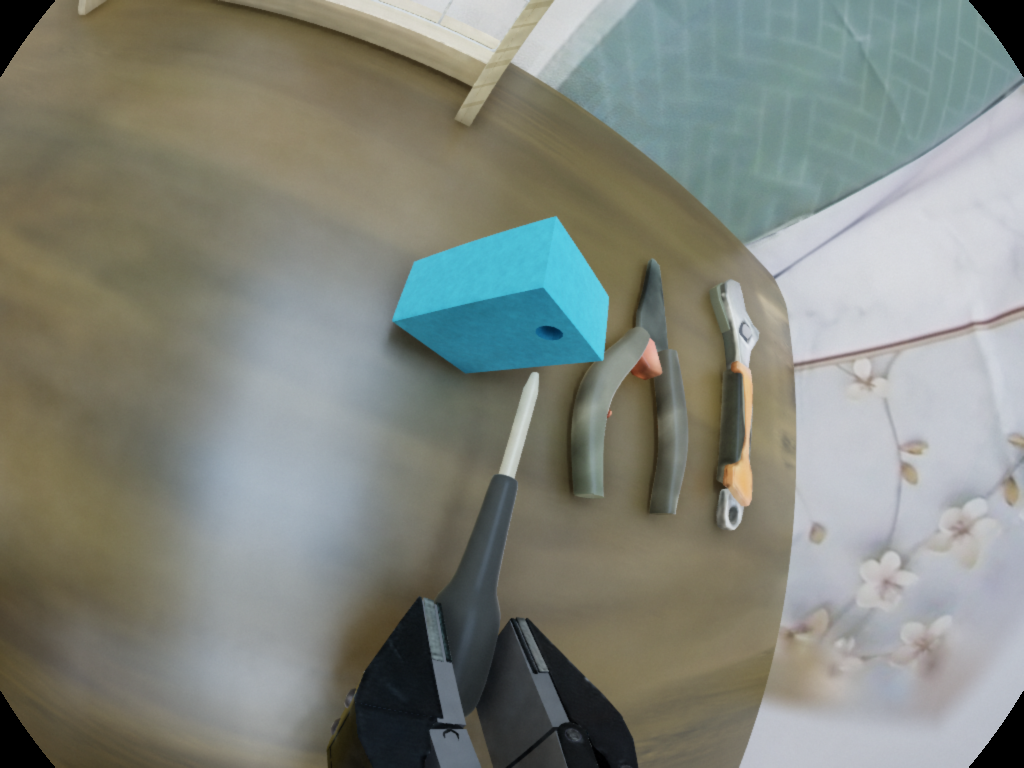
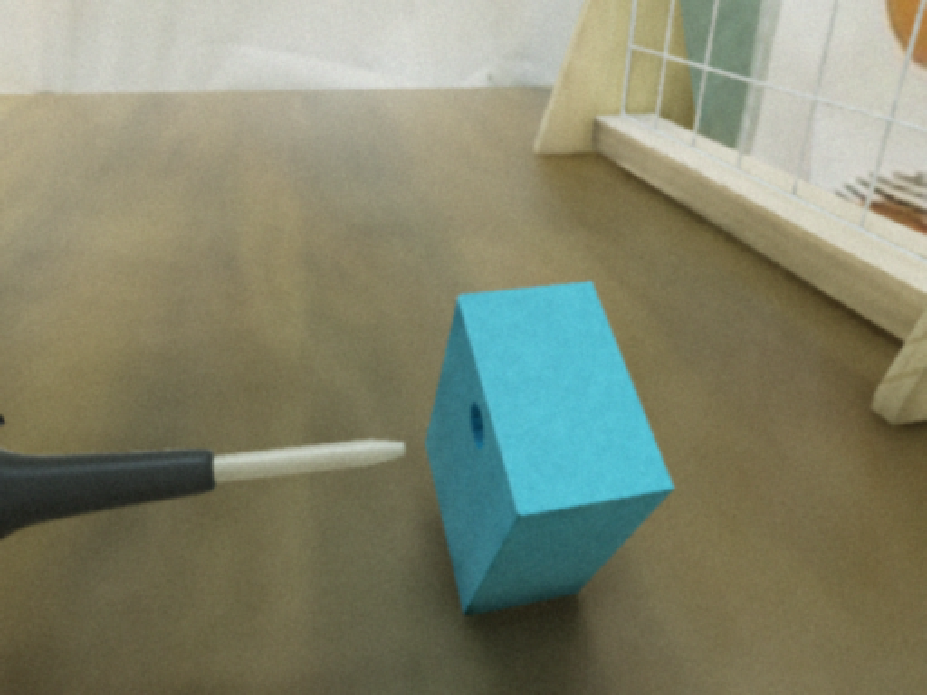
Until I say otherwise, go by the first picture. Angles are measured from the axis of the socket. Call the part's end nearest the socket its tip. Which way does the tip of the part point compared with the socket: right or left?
Right

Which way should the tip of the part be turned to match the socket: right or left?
Left

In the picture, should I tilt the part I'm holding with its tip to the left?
Yes

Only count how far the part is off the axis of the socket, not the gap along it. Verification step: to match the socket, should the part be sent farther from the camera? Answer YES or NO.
NO

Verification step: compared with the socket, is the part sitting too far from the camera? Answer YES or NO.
YES

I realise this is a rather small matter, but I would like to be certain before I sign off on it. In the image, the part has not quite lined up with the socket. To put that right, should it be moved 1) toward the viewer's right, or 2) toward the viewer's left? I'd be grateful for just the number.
1
